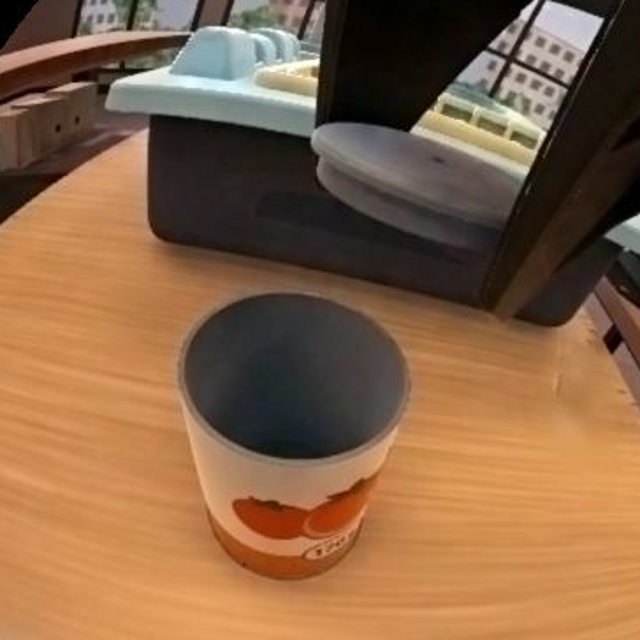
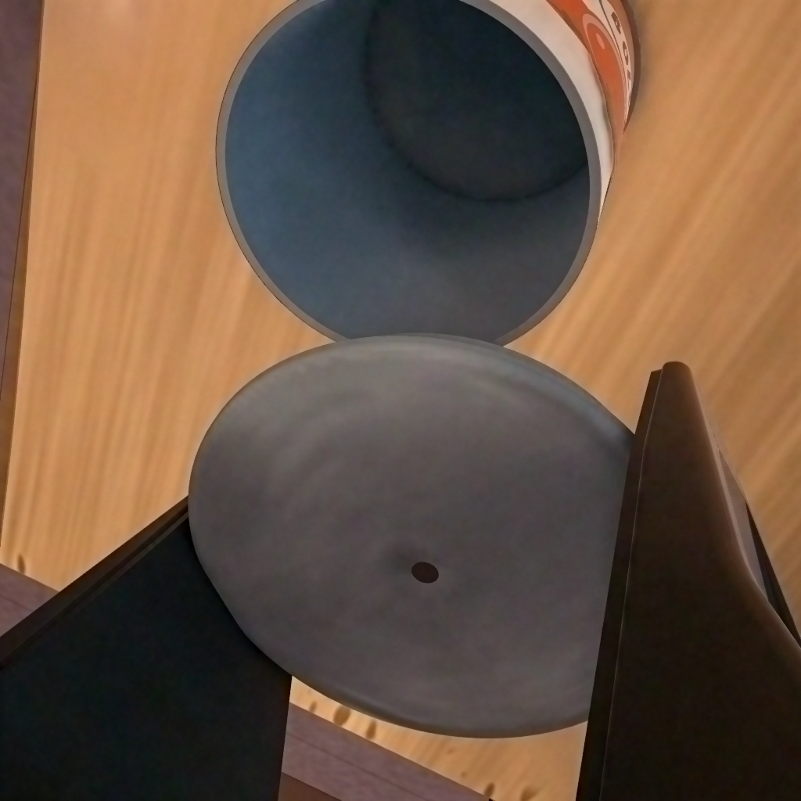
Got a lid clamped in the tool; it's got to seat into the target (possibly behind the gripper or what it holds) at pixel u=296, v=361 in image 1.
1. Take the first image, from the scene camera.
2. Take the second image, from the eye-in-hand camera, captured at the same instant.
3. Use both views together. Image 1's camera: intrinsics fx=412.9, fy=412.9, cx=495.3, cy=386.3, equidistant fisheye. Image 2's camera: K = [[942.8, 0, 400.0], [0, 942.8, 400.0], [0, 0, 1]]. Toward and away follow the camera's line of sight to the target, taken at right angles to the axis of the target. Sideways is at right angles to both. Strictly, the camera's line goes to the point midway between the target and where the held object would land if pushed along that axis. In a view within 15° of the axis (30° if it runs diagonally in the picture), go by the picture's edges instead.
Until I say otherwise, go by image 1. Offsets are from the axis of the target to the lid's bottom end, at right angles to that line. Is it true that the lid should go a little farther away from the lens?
No
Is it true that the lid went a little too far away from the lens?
Yes
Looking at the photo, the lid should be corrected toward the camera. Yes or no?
Yes
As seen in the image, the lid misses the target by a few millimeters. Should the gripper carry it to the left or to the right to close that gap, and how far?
To the left, 14.6 mm
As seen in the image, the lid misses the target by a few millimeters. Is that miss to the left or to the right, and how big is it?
To the right, 14.6 mm
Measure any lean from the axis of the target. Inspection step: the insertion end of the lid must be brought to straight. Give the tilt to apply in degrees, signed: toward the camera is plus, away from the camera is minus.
-2°
